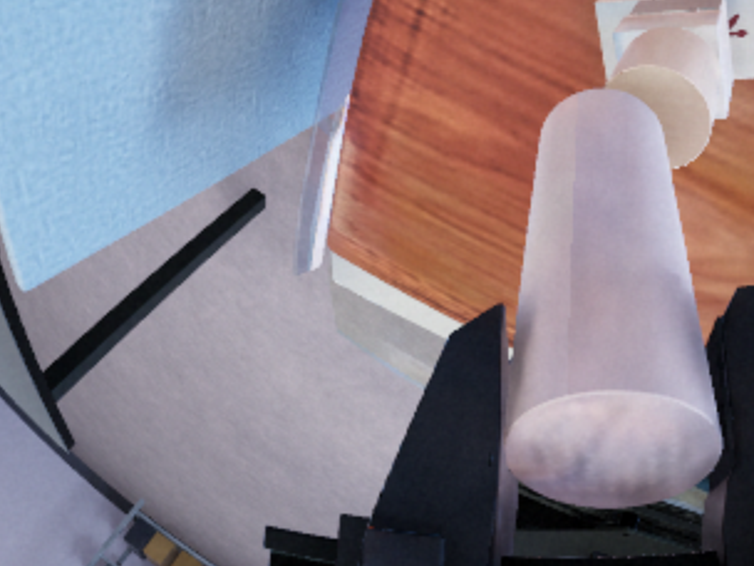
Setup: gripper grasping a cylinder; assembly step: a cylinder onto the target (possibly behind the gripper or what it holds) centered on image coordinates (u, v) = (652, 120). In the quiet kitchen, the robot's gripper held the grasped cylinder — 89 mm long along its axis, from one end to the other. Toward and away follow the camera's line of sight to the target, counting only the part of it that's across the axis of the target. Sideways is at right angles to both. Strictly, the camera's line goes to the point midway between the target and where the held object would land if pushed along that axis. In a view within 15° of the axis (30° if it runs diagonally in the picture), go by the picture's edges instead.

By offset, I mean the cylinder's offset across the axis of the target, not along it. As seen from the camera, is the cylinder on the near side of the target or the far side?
far
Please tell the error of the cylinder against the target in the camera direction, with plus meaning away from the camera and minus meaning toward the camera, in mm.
+6.4 mm
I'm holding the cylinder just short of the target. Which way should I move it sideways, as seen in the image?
Right.
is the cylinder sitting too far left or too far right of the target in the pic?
too far left
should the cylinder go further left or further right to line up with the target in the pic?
further right
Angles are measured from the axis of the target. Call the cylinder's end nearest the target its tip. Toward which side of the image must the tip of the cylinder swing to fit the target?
Right
